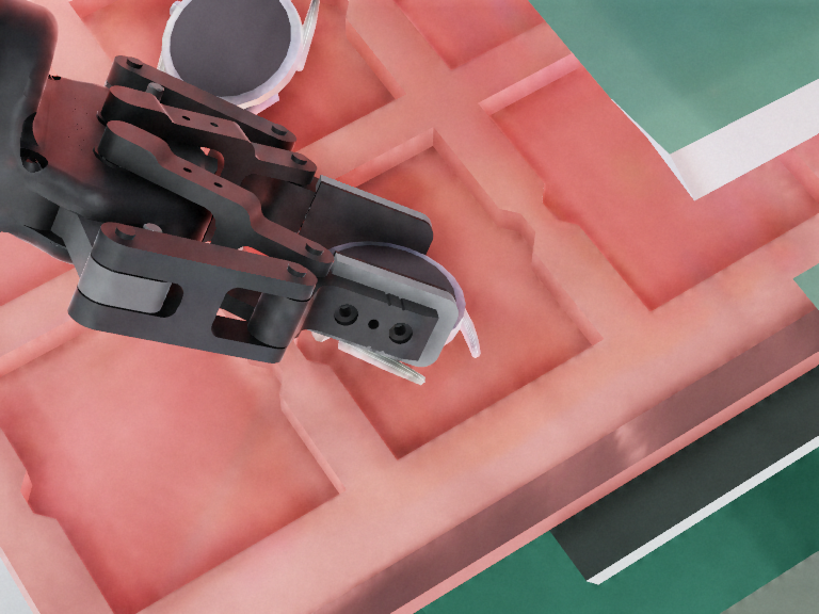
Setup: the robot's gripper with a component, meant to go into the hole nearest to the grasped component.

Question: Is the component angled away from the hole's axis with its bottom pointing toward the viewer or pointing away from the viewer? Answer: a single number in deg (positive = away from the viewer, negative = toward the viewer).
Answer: -21

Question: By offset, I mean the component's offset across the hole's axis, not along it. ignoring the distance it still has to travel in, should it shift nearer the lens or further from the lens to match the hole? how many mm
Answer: further from the lens, 18 mm

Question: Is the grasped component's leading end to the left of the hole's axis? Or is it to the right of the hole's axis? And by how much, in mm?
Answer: 11 mm left

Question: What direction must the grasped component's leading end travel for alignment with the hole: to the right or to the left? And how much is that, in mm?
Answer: 11 mm right

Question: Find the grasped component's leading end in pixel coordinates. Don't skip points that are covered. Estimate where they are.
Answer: (380, 316)

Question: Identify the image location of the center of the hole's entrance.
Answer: (416, 285)

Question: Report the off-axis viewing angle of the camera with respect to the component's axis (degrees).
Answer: 52

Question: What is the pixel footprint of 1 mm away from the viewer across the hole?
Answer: 2.9

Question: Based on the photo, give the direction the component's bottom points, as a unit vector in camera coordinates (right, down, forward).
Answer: [-0.20, 0.76, 0.61]

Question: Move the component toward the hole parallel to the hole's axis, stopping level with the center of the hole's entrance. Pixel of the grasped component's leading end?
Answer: (380, 336)
